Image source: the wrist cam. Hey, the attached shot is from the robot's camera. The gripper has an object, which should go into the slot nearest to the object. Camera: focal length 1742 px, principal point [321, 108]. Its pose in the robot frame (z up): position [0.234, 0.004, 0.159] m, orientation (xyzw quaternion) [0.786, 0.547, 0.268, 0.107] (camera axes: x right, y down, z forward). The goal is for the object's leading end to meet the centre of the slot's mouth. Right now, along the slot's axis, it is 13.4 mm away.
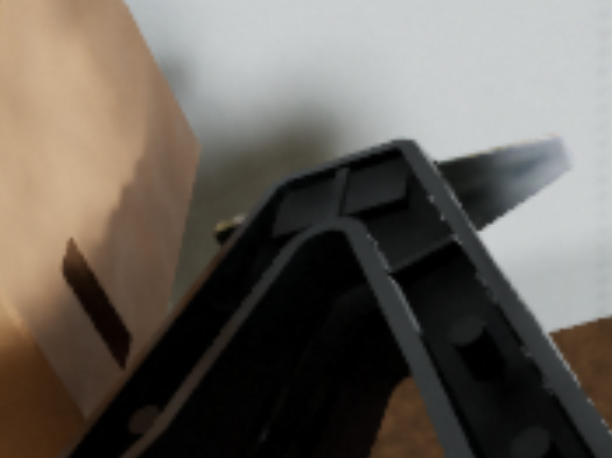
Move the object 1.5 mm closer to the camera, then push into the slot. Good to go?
No. Swing the object's back end 5° down in the image, pivoting on its leading end. Then make that move, and slide it straight in.
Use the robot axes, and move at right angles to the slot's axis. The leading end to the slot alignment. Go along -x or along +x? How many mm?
0.4 mm -x
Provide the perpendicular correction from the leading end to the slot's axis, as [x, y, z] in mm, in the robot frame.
[-0.4, -0.7, 1.4]
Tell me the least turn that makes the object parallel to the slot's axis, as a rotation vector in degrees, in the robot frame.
[3, 2, -4]
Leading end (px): [236, 266]
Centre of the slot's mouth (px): [97, 305]
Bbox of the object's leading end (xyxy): [211, 224, 261, 307]
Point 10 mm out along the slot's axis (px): [198, 282]
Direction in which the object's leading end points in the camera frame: [-0.91, 0.32, 0.27]
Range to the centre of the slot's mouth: 16.0 cm
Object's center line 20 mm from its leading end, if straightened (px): [449, 218]
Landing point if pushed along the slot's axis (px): [102, 297]
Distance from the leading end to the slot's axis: 1.6 mm
